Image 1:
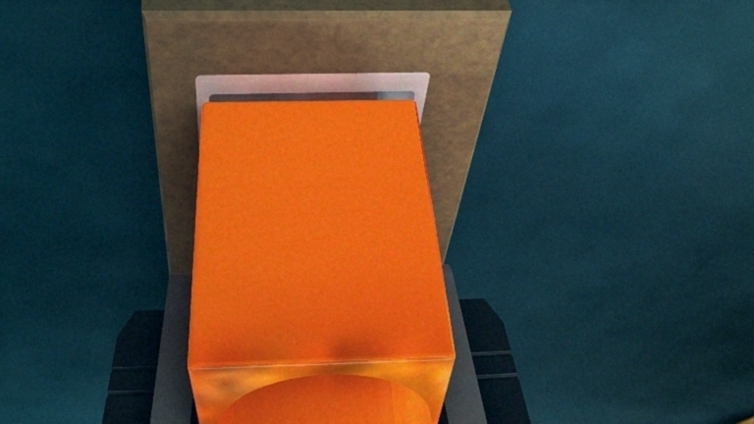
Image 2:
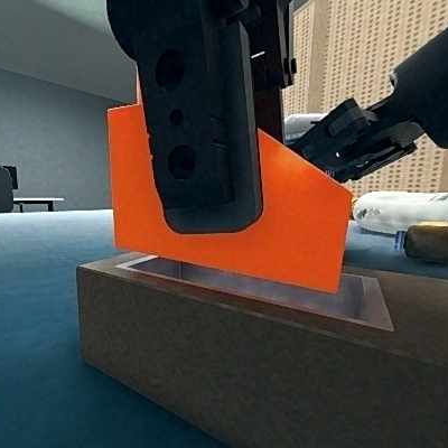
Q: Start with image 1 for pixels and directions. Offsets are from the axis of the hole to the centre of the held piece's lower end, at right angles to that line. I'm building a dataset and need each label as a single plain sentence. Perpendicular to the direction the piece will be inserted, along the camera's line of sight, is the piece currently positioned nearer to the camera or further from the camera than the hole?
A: It is positioned nearer to the camera.
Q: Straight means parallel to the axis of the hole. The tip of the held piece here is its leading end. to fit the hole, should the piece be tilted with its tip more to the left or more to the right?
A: left
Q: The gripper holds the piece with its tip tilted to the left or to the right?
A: The tip is tilted to the right.
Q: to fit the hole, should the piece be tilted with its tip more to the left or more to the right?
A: left
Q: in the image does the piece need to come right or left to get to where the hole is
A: left
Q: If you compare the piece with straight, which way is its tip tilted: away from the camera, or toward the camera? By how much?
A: Toward the camera, 2 degrees
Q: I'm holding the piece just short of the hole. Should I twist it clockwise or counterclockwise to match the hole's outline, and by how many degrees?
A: Clockwise, 3 degrees.
